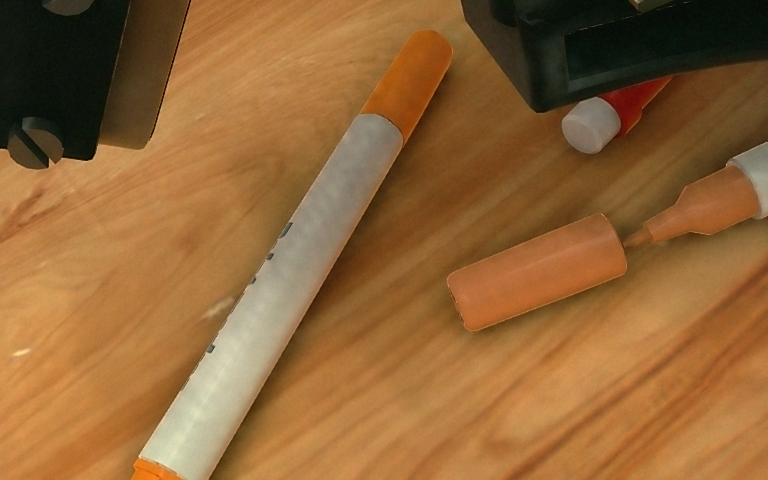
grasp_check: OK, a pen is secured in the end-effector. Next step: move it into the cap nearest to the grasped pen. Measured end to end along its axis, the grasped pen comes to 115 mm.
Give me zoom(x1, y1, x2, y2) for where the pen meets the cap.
zoom(528, 130, 768, 370)
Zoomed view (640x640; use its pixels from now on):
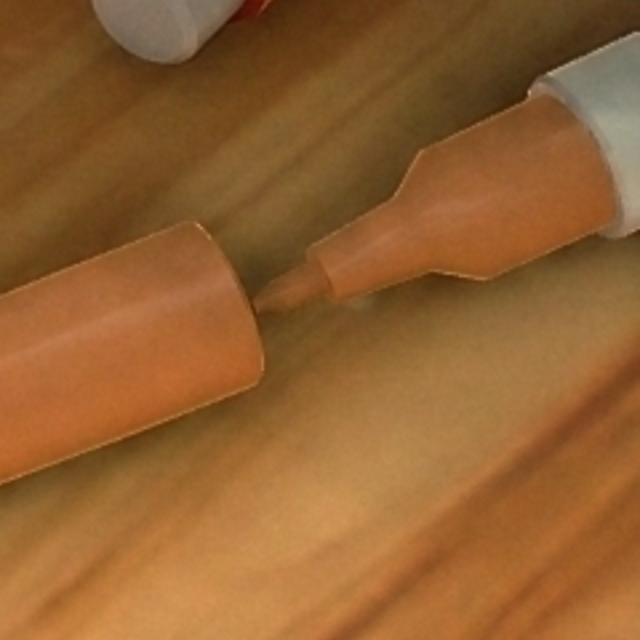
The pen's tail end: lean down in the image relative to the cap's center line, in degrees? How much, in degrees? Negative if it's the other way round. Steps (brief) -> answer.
Leading end at (255, 306)
20 mm back along its center line: (519, 184)
If it were straight, that would be at (518, 202)
The difference has a component of 16.5 px up in the image
At about 14.34 px/mm, that's 16.5 / 14.34 = 1.2 mm
Its tail end leans asin(1.2 / 20) = 3° that way, so its leading end points down in the image
=> -3
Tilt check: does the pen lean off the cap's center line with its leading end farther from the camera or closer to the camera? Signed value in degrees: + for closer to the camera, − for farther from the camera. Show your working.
Leading end at (255, 306)
20 mm back along its center line: (519, 184)
If it were straight, that would be at (518, 202)
The difference has a component of 10.4 px closer to the camera
At about 5.86 px/mm, that's 10.4 / 5.86 = 1.8 mm
Its tail end leans asin(1.8 / 20) = 5° that way, so its leading end points farther from the camera
=> -5
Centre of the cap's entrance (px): (223, 302)
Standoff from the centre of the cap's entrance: 2.4 mm
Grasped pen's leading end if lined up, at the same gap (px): (256, 289)
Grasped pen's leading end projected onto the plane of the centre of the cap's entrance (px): (223, 319)
